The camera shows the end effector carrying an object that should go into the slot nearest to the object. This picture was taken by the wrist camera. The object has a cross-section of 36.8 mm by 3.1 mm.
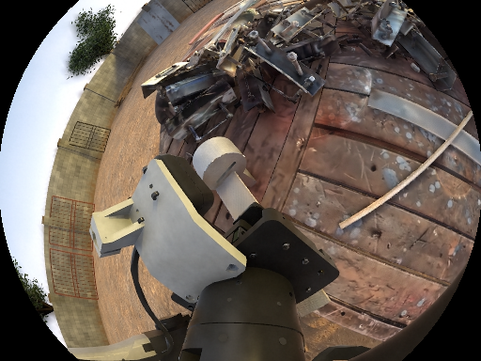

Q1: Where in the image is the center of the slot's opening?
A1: (225, 172)
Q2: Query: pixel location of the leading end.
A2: (224, 180)
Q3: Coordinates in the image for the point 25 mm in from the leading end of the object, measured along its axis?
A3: (234, 194)
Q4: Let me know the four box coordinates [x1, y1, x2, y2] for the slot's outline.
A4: [215, 161, 236, 183]
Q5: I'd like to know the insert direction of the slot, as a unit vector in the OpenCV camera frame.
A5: [-0.51, -0.68, 0.53]
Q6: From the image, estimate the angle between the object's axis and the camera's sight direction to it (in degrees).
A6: 56
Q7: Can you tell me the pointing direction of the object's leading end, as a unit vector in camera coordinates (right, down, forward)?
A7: [-0.51, -0.69, 0.51]
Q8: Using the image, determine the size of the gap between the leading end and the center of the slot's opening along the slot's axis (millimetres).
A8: 1.8
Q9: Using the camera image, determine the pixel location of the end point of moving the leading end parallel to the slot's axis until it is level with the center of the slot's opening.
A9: (224, 179)
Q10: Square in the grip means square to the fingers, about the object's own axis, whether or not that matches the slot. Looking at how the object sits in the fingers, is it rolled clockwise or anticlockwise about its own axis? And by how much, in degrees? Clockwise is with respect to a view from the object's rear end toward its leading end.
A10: 1 degree clockwise
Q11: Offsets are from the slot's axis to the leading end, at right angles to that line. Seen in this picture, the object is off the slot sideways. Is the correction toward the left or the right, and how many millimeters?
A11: Toward the right, 6.4 mm
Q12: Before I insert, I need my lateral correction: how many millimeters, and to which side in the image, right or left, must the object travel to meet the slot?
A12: 6.4 mm, right
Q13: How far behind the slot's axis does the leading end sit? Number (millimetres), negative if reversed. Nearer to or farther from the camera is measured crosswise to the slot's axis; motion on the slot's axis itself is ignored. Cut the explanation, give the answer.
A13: +10.3
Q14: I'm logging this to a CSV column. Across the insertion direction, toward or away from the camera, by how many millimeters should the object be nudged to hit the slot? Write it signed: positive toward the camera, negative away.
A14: 10.3
